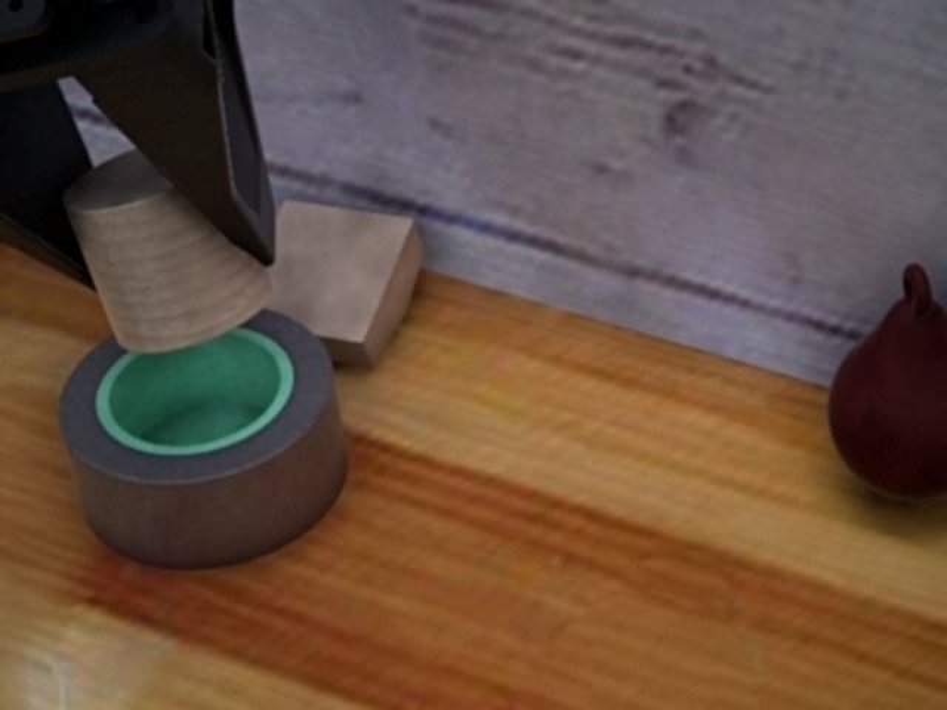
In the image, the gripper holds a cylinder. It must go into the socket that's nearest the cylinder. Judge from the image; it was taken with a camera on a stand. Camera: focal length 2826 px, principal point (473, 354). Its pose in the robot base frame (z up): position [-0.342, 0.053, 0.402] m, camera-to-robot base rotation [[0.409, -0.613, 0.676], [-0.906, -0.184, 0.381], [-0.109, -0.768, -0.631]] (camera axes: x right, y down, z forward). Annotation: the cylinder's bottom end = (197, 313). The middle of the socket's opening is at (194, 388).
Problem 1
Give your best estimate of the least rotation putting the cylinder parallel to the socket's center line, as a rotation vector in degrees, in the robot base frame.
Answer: [16, -8, 0]

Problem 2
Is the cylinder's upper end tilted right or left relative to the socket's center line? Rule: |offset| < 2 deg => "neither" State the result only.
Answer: Left

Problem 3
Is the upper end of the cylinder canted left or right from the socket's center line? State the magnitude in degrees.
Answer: Left, 8 deg

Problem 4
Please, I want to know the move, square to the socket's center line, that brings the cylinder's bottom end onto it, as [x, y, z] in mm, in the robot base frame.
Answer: [-1.5, 3.2, 0.0]

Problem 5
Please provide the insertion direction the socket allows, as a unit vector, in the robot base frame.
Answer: [0.00, 0.00, -1.00]

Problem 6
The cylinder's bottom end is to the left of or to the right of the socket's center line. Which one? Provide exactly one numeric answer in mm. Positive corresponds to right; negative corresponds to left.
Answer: 3.4

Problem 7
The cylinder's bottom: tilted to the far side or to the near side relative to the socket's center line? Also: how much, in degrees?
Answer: Near side, 17 deg

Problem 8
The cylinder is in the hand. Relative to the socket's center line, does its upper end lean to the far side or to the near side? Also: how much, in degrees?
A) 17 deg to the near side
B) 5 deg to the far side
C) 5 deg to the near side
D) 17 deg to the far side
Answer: D

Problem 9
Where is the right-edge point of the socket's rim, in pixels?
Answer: (280, 369)

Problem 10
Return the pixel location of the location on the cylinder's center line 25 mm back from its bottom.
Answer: (150, 191)

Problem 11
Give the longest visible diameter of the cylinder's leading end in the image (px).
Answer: 167 px

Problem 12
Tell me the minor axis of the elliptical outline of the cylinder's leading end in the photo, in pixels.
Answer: 58 px

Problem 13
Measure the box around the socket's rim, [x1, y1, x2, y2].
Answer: [108, 333, 281, 446]

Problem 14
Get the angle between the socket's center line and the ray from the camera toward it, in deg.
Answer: 51 deg

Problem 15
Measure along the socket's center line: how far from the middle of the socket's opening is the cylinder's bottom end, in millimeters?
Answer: 17.8 mm

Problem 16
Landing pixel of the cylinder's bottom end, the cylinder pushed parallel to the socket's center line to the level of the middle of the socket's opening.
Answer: (213, 386)

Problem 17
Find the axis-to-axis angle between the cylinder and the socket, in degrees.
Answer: 18 deg
